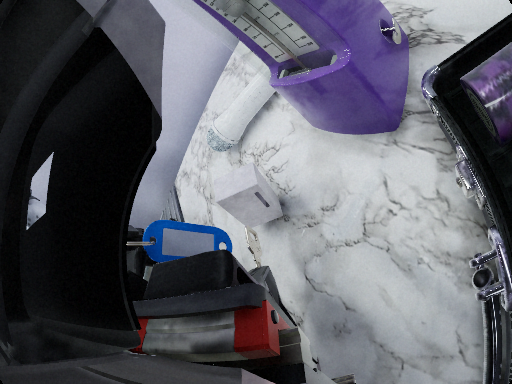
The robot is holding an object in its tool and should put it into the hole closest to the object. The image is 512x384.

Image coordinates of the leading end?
x=250, y=228
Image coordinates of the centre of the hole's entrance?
x=262, y=200
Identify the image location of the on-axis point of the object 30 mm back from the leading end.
x=258, y=266
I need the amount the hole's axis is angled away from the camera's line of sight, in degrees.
56°
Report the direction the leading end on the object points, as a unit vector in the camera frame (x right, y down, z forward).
[-0.20, -0.82, 0.53]
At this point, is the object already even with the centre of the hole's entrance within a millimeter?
No
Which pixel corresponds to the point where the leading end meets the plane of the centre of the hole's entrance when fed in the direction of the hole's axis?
x=245, y=202
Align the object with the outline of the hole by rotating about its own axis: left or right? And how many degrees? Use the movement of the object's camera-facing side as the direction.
Left, 3°
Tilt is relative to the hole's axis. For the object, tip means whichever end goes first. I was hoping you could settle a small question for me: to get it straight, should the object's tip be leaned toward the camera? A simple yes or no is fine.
No
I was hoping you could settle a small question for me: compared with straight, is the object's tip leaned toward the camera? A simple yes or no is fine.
Yes
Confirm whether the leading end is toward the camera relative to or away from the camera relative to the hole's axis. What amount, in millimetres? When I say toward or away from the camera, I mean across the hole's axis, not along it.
Toward, 2.3 mm
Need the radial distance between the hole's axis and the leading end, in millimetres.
14.1 mm
